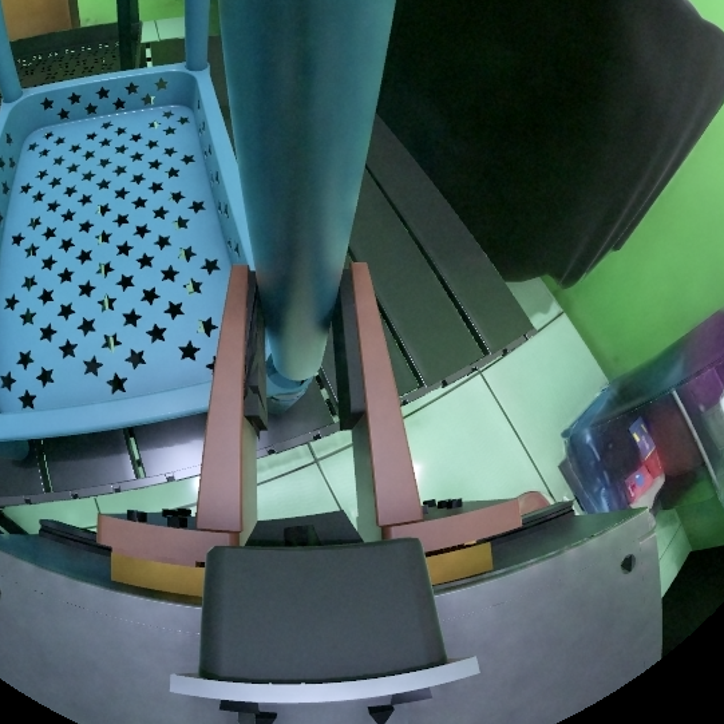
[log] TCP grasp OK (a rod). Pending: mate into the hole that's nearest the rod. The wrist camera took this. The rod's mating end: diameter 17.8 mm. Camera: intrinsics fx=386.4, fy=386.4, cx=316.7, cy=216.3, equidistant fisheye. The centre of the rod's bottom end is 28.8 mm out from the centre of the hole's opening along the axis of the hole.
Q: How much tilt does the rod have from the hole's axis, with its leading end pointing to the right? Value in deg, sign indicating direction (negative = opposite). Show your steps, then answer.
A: Leading end at x=297, y=358
50 mm back along its center line: x=298, y=291
If it were straight, that would be at x=323, y=294
The difference has a component of 24.4 px to the left
At about 4.02 px/mm, that's 24.4 / 4.02 = 6.1 mm
Its upper end leans asin(6.1 / 50) = 7° that way, so its leading end points to the right
So: 7
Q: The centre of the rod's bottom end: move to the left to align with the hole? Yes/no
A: yes
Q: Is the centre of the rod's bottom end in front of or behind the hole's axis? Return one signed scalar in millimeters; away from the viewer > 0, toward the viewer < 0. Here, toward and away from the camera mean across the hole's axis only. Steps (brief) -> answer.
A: Leading end at x=297, y=358, hole at x=288, y=367
Gap along the axis ≈ 28.8 mm
Pushed straight in, it lands at x=288, y=379
Its miss has a component of 11.6 px toward the viewer
Scale that way ≈ 2.16 px/mm
Offset = 11.6 / 2.16 = 5.4 mm
So: -5.4
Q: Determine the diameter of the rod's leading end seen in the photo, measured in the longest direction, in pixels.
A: 49
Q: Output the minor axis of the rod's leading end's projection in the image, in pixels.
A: 45
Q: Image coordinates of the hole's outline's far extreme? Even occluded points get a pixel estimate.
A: x=295, y=348
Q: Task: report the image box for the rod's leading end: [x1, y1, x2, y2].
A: [273, 336, 321, 381]
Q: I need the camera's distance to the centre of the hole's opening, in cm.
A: 17.1 cm
